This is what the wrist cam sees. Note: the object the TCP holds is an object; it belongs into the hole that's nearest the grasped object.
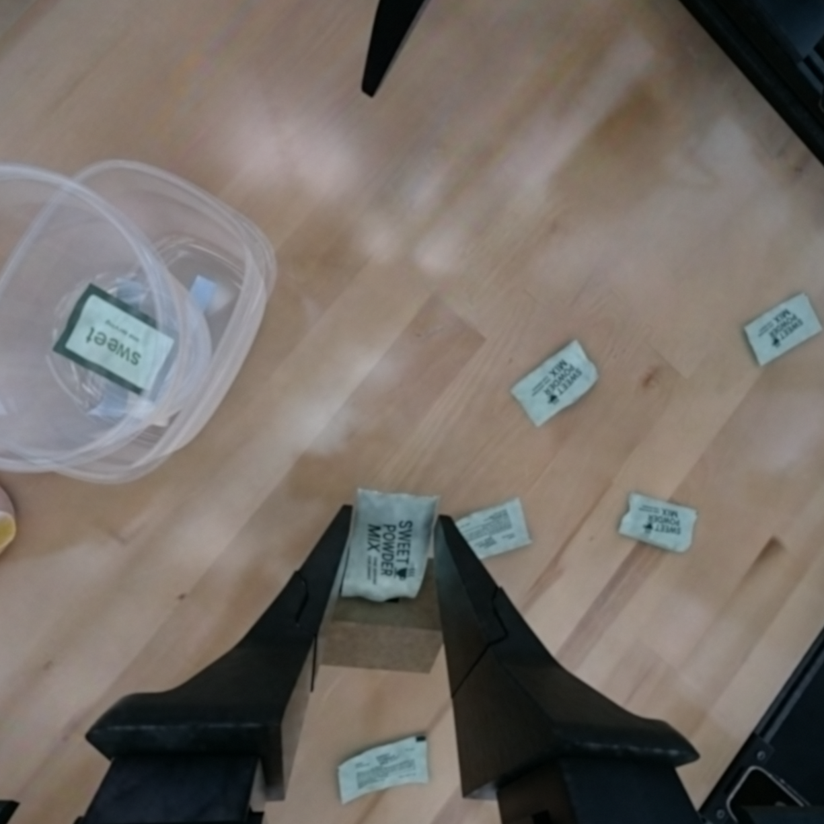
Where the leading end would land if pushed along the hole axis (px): [377, 600]

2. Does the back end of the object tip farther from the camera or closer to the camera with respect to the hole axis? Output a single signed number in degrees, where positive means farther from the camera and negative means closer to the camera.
+1
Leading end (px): [378, 598]
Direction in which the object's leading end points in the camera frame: [-0.17, 0.89, 0.41]
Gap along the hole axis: 1.4 mm

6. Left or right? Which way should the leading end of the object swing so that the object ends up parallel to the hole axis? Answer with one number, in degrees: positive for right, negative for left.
-2

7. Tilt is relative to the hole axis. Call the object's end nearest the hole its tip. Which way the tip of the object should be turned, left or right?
It should be turned to the left.

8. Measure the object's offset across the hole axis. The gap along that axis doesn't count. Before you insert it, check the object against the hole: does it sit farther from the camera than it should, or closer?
Closer

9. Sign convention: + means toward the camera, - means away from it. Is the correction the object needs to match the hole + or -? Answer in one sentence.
The correction is -.
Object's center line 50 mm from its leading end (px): [396, 513]
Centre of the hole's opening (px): [365, 592]
